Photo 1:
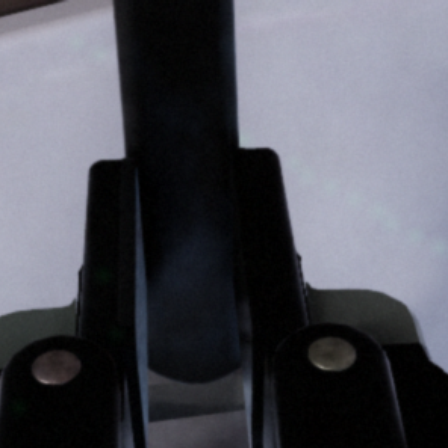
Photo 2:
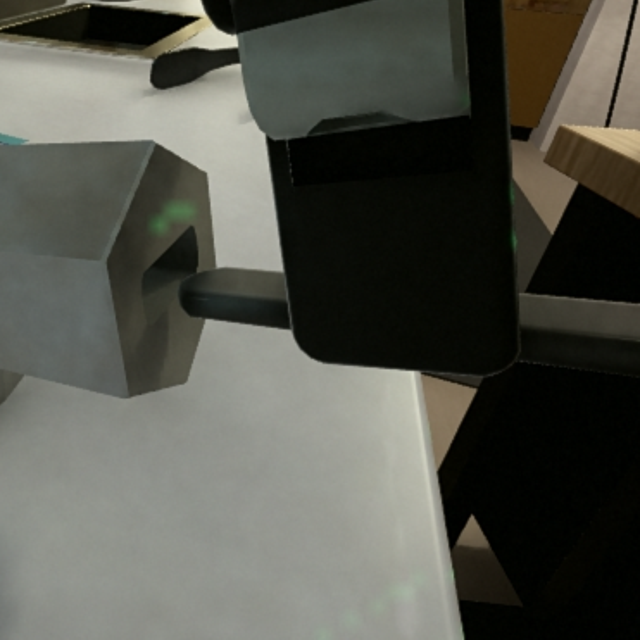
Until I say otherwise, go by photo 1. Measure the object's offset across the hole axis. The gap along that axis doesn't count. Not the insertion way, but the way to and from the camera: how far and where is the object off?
1.6 mm too far from the camera
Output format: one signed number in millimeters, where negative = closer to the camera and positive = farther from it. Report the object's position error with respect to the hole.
1.6
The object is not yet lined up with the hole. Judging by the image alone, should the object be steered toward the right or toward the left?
Toward the left
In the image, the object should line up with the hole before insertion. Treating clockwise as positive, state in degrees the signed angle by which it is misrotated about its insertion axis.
+11.2°
